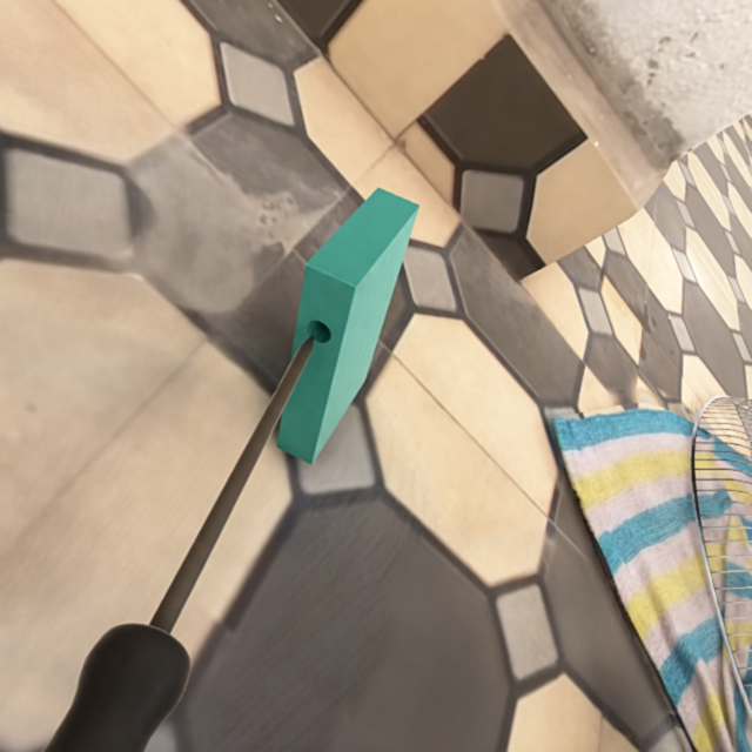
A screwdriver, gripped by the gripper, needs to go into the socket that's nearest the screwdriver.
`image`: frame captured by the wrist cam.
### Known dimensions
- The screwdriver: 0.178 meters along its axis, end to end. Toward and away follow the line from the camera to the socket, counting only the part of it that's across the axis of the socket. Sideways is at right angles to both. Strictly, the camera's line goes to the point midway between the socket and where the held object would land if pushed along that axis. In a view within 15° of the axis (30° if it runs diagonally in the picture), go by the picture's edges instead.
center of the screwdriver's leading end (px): [312, 336]
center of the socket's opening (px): [318, 331]
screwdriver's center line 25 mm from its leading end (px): [289, 381]
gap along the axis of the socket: 3.6 mm
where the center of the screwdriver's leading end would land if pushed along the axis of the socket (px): [317, 330]
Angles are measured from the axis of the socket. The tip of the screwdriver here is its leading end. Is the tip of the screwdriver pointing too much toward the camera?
No
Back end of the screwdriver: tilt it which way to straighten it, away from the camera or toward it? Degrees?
Away from the camera, 12°
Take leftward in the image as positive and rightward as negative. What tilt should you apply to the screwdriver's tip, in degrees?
-6°
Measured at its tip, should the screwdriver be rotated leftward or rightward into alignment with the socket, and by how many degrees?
Rightward, 6°
